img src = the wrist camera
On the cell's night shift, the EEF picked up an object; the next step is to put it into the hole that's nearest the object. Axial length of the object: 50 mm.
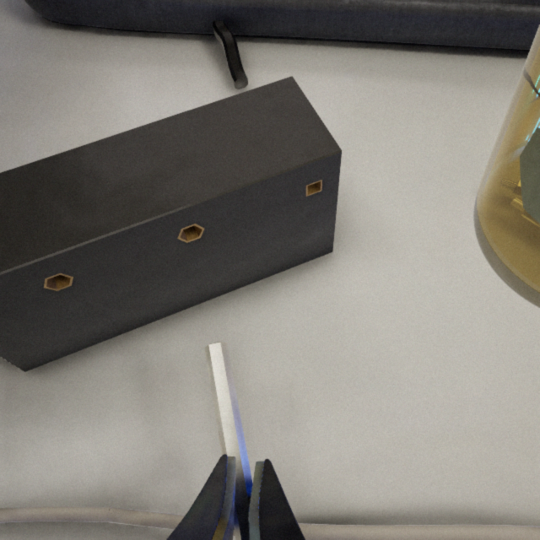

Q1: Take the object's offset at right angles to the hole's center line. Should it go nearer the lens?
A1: Yes
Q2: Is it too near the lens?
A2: No
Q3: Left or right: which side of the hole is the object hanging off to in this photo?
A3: left
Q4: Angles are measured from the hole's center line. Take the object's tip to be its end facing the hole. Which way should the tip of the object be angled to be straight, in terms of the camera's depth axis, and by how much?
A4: Away from the camera, 8°
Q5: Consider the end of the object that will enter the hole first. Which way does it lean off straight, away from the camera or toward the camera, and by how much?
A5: Toward the camera, 8°
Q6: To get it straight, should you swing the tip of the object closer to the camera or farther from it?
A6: farther
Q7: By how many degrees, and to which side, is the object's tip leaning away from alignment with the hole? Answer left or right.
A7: 11 degrees, right
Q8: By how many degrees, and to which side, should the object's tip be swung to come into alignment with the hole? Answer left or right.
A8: 11 degrees, left
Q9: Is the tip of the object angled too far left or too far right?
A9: Too far right
